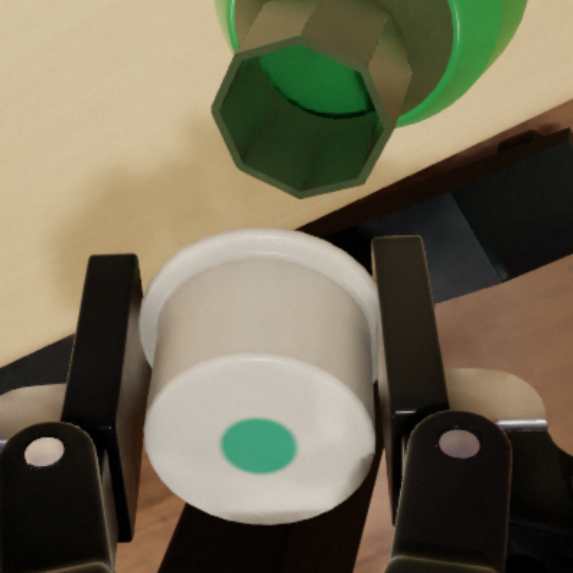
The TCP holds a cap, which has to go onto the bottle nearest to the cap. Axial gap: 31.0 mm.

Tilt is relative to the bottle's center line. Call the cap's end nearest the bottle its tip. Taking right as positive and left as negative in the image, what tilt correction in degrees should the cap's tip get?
12°
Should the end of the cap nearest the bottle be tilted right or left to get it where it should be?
right
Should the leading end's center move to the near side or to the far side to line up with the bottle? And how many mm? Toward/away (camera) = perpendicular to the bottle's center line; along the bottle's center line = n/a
15.0 mm to the near side
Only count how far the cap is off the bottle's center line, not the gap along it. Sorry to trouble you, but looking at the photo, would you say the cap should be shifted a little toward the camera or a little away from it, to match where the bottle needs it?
toward
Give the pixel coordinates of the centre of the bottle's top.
(300, 120)
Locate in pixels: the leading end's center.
(264, 326)
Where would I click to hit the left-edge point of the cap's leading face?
(143, 290)
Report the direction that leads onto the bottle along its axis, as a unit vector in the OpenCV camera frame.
[0.28, -0.46, 0.84]
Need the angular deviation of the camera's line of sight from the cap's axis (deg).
41
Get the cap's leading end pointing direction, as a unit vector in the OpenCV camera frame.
[0.07, -0.52, 0.85]
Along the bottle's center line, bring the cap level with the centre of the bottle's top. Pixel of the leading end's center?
(310, 210)
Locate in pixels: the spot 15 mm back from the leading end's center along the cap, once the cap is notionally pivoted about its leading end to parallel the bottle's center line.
(237, 393)
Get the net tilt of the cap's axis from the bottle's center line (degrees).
12
